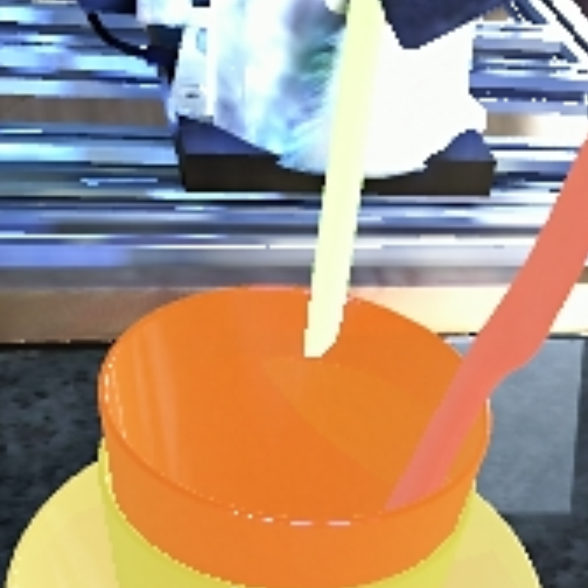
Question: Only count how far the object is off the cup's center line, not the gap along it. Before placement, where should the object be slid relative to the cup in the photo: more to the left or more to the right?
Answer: It should be slid more to the left.
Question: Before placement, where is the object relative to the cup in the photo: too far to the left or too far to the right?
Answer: It's too far to the right.
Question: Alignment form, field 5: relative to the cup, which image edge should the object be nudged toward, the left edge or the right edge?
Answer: Left edge
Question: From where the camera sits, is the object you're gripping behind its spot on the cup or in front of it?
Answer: Behind
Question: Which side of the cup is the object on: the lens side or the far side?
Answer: the far side
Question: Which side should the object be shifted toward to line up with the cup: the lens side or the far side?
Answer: the lens side
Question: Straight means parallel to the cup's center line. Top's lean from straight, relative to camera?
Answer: 7° away from the camera.
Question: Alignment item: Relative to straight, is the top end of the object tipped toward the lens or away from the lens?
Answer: The top end is tipped 7° away from the lens.
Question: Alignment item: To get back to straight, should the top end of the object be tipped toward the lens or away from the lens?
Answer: The top end should be tipped 7° toward the lens.
